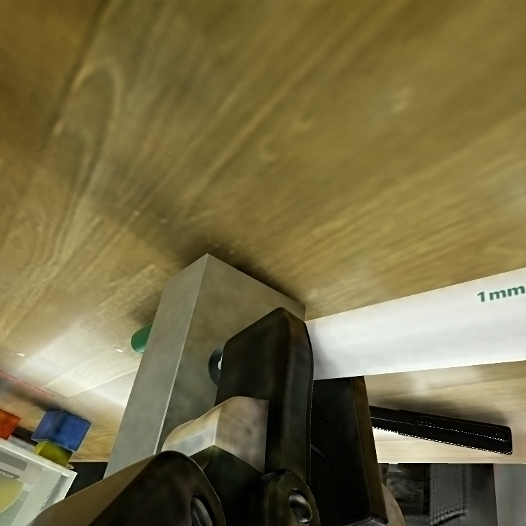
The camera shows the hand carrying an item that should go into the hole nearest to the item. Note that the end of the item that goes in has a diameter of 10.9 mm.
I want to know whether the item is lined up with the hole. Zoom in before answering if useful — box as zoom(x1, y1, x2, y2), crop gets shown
zoom(170, 300, 270, 400)
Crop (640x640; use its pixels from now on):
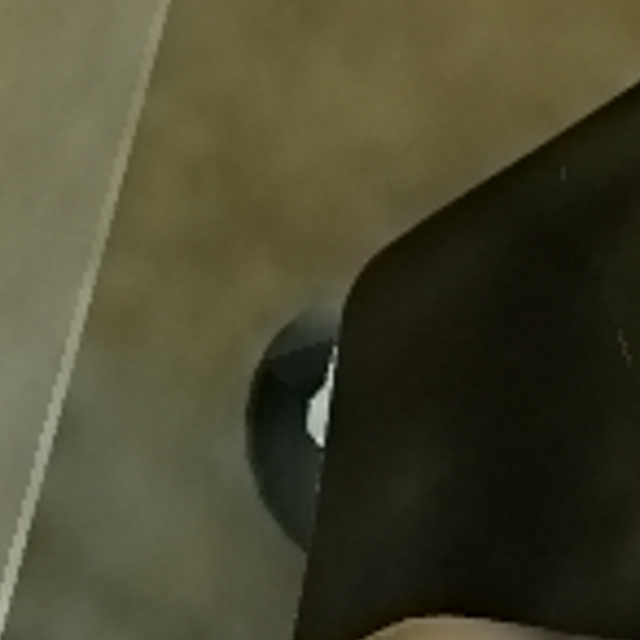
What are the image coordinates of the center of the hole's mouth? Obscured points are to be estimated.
(360, 433)
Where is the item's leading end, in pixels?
(320, 420)
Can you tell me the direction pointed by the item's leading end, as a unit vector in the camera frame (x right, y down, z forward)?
[-0.67, 0.28, 0.69]
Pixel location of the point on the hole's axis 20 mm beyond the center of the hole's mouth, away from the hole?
(611, 362)
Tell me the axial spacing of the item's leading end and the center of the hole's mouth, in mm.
2
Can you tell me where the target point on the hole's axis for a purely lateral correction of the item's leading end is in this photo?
(387, 426)
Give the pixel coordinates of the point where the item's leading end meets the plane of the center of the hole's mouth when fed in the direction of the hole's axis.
(293, 428)
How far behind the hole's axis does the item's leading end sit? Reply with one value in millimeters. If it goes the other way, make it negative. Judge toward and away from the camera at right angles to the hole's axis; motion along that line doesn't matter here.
-4
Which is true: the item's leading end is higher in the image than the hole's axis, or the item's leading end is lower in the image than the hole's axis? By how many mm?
1 mm higher
